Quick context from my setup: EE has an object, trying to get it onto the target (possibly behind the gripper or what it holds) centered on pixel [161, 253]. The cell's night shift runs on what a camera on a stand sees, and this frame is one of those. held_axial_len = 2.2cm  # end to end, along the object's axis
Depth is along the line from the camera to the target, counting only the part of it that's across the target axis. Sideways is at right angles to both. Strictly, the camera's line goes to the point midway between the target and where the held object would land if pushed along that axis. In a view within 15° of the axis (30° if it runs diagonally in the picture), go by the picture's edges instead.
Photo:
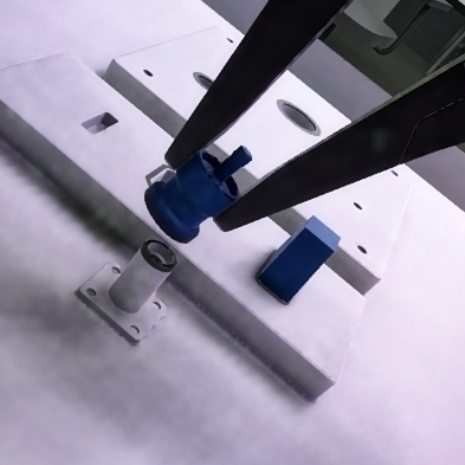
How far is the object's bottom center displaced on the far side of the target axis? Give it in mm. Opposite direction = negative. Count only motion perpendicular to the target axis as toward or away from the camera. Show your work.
Bottom at [166, 216], target at [161, 253]
Gap along the axis ≈ 3.7 mm
Pushed straight on, it lands at [157, 228]
Its miss has a component of 17.0 px away from the camera
Scale that way ≈ 2.37 px/mm
Offset = 17.0 / 2.37 = 7.2 mm
Answer: 7.2

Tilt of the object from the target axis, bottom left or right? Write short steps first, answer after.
Bottom at [166, 216]
20 mm back along its center line: [240, 157]
If it were straight, that would be at [221, 144]
The difference has a component of 22.9 px right
At about 5.03 px/mm, that's 22.9 / 5.03 = 4.6 mm
Its top leans asin(4.6 / 20) = 13° that way, so its bottom points left
Answer: Left

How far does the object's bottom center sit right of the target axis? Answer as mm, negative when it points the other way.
-3.8

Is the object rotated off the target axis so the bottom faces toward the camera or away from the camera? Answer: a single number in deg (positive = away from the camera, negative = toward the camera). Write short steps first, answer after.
If it were straight, the object would be seen about 62° from end-on
It's seen about 69° from end-on
Its top leans 69 - 62 = 7° away from the camera, so its bottom points toward the camera
Answer: -7

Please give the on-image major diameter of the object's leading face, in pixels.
68

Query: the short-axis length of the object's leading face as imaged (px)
25

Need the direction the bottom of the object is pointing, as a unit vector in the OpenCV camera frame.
[-0.68, 0.52, 0.51]

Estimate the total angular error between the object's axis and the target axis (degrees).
15
